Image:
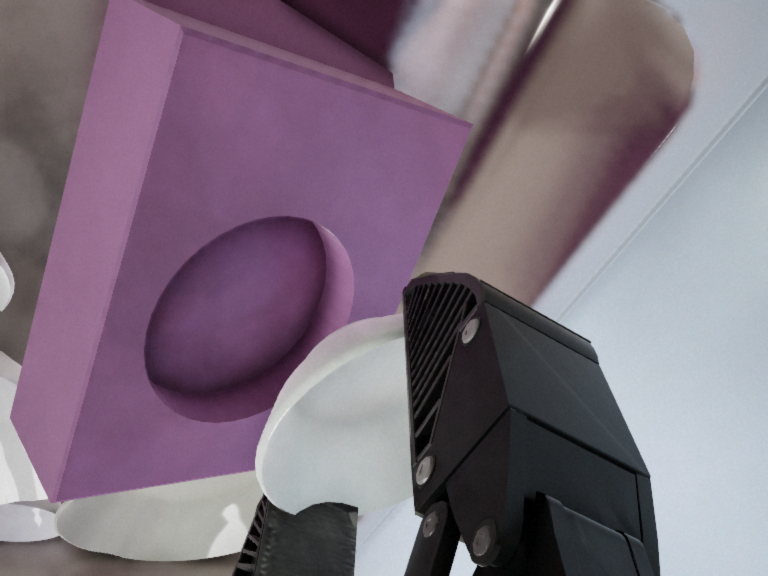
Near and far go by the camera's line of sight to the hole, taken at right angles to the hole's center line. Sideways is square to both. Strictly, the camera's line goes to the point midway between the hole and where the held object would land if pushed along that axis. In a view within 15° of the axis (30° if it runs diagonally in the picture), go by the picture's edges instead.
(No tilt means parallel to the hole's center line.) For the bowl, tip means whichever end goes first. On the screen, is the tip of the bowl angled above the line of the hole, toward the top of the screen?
Yes
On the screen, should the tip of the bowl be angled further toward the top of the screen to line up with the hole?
No
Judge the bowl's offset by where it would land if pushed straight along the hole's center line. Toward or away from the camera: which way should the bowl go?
Toward the camera
